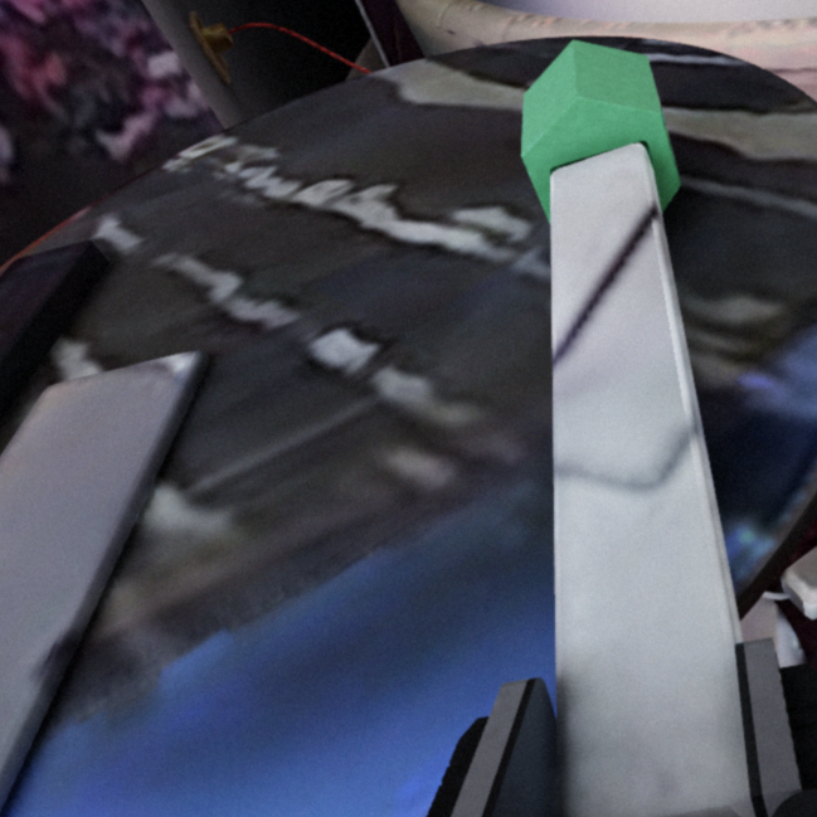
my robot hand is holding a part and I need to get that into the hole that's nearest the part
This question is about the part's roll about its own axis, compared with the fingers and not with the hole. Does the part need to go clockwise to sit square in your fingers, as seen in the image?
Yes

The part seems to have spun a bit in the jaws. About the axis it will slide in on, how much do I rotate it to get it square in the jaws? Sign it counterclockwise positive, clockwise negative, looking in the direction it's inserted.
-4°

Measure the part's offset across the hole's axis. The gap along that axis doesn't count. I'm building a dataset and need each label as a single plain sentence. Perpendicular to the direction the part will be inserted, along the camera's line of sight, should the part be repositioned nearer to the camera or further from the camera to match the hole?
It should be repositioned further from the camera.

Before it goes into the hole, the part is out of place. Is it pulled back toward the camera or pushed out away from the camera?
Pulled back

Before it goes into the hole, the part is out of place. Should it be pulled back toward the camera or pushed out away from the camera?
Pushed out

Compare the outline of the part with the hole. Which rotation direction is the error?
Counterclockwise

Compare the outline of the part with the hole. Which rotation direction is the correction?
Clockwise

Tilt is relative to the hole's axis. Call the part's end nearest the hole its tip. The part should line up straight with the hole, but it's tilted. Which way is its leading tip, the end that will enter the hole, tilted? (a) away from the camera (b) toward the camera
b
